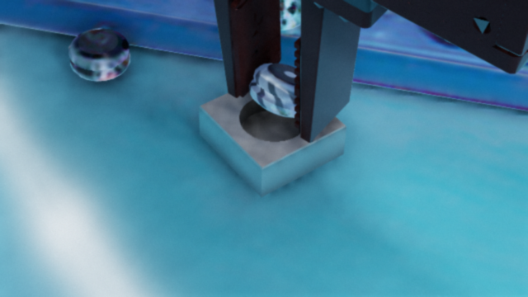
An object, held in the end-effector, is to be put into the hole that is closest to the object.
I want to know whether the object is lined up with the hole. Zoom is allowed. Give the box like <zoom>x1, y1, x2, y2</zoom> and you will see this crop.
<zoom>220, 50, 360, 190</zoom>
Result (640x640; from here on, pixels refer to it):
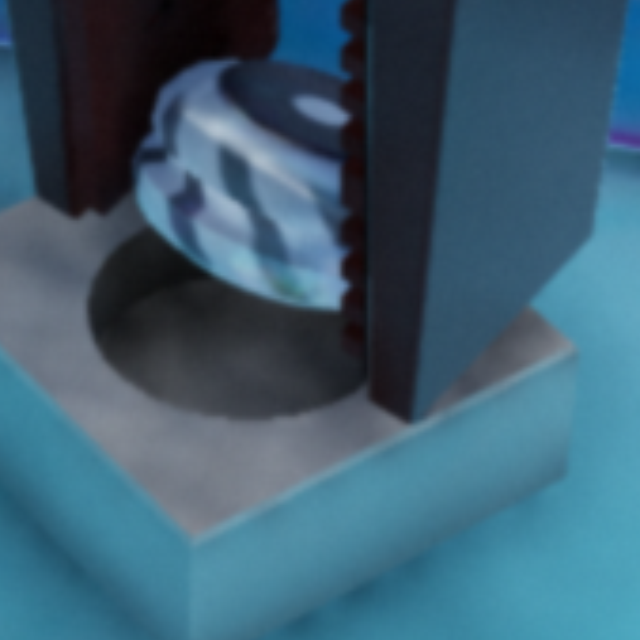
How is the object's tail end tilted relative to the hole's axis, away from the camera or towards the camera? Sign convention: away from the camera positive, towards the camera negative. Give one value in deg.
+18
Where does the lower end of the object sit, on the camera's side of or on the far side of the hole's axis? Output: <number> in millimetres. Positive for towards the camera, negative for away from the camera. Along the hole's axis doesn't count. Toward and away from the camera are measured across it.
+3.2
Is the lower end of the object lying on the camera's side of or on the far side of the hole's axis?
camera's side
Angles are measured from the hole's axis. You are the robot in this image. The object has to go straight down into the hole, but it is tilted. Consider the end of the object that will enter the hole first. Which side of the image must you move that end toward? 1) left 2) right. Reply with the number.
2
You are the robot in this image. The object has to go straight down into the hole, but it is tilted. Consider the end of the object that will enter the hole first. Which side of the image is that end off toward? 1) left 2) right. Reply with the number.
1
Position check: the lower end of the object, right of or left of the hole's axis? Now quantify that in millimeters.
right, 1.4 mm
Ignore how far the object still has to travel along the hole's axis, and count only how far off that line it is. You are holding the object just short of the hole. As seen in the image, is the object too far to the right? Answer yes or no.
Yes
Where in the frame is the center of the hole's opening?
(244, 310)
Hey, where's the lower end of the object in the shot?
(265, 255)
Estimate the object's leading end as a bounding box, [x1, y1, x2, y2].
[135, 186, 394, 327]
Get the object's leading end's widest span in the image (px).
276 px
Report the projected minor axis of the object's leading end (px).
107 px
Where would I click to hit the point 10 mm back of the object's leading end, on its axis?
(312, 134)
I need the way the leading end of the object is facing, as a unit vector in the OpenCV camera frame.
[-0.33, 0.84, 0.43]
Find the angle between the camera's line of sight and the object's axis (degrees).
67 degrees
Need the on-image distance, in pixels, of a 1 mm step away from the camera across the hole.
9.2
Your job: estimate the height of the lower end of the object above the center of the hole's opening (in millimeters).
8.4 mm
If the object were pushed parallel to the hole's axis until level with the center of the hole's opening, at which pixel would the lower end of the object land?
(262, 340)
